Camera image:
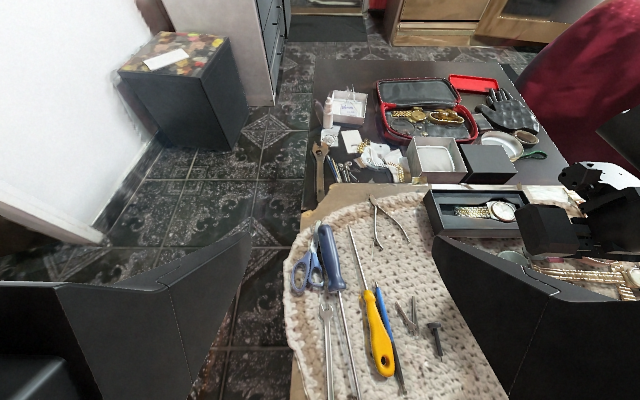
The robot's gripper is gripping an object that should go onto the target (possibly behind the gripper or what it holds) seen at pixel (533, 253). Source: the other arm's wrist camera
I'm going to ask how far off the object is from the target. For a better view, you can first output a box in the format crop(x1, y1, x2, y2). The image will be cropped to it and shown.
crop(490, 190, 590, 290)
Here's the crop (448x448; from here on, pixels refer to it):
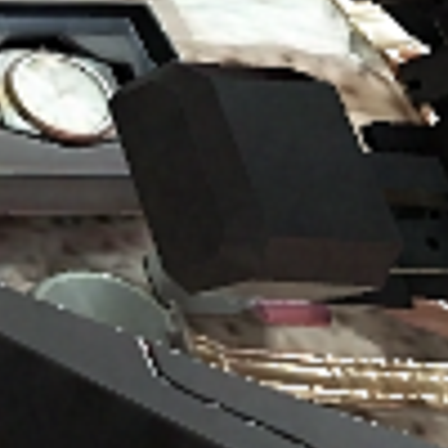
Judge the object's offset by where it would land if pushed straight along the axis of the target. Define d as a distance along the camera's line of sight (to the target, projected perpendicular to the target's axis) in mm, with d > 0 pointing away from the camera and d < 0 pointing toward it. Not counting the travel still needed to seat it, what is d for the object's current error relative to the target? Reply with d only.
4
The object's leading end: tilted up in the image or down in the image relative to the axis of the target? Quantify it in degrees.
Down, 23 degrees
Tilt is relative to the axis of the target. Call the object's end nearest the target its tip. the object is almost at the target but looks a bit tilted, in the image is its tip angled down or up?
its tip is angled down.
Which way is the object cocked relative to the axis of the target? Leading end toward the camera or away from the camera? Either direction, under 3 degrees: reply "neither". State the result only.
Toward
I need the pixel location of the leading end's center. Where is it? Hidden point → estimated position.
(252, 283)
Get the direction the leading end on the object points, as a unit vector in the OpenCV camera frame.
[-0.05, 0.83, 0.56]
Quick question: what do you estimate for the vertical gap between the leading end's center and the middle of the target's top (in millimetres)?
15 mm
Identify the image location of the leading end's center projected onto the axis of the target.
(227, 269)
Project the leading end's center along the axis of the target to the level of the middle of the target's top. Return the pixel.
(217, 295)
